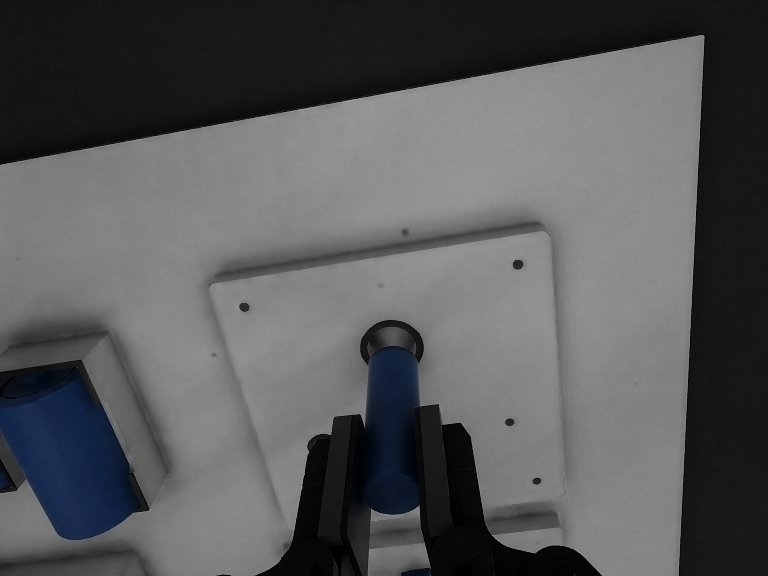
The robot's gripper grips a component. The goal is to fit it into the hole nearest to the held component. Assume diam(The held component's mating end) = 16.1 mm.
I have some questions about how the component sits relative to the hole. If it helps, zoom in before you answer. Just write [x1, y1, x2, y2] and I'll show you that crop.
[320, 290, 560, 530]
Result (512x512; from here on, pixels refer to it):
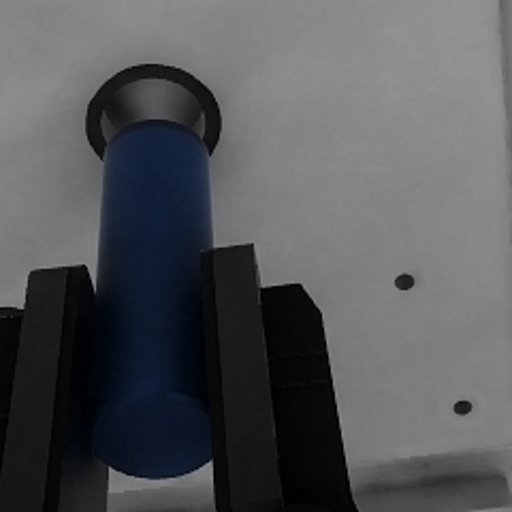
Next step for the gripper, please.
Tilt the component's back end 9 degrees to the near side, pivoting on its leading end. Move the component 0.5 mm left. Then slide it straight in.
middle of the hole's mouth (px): (153, 124)
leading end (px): (156, 158)
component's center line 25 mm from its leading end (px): (155, 280)
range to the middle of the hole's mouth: 19.4 cm
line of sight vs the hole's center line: 30 degrees
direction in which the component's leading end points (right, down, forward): [0.02, -0.54, 0.84]
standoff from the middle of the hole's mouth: 10.9 mm
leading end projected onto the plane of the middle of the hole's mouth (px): (156, 122)
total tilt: 9 degrees
